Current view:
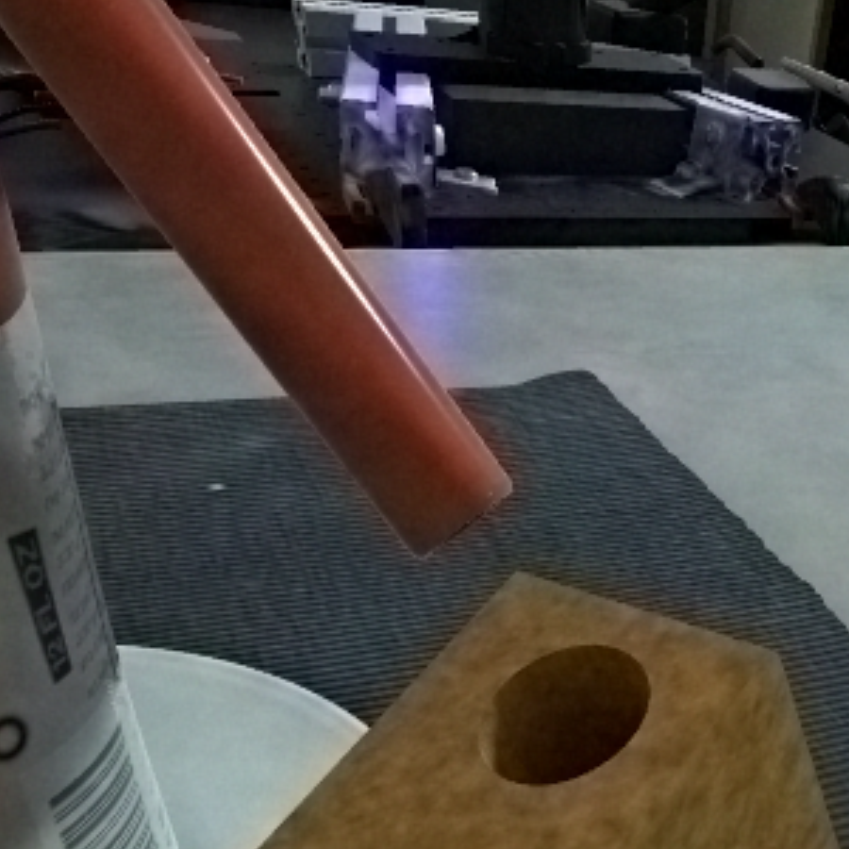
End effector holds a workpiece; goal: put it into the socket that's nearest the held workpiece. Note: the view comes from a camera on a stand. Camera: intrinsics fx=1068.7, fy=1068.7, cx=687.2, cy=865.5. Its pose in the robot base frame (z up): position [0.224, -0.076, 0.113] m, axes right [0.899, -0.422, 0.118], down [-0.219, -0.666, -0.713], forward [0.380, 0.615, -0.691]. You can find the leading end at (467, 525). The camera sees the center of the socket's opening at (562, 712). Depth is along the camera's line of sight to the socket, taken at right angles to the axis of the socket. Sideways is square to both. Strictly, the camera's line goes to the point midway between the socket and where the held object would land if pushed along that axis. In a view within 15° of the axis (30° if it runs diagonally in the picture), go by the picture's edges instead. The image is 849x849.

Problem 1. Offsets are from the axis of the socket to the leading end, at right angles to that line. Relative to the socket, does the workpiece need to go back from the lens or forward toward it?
Forward toward the lens, 3.0 mm.

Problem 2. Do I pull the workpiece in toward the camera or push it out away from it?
Pull it in toward the camera, 3.0 mm.

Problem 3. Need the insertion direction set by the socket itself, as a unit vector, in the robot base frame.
[0.44, 0.00, -0.90]

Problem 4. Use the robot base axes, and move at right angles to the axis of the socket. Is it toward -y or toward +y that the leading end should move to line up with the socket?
-y

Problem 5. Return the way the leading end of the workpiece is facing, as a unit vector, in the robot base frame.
[0.47, -0.54, -0.69]

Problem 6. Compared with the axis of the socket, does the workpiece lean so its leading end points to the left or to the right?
Right

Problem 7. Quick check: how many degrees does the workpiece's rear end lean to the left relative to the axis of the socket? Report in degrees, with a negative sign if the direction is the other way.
+8

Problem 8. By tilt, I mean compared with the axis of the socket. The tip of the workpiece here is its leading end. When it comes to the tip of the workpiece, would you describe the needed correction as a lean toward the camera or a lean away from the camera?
Away
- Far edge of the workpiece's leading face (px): (472, 524)
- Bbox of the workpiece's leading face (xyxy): [417, 487, 516, 562]
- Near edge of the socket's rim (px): (595, 769)
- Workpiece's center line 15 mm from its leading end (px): (312, 319)
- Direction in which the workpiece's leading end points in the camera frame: [0.57, 0.75, 0.32]
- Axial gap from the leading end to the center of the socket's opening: 15.8 mm
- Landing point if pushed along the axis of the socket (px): (557, 685)
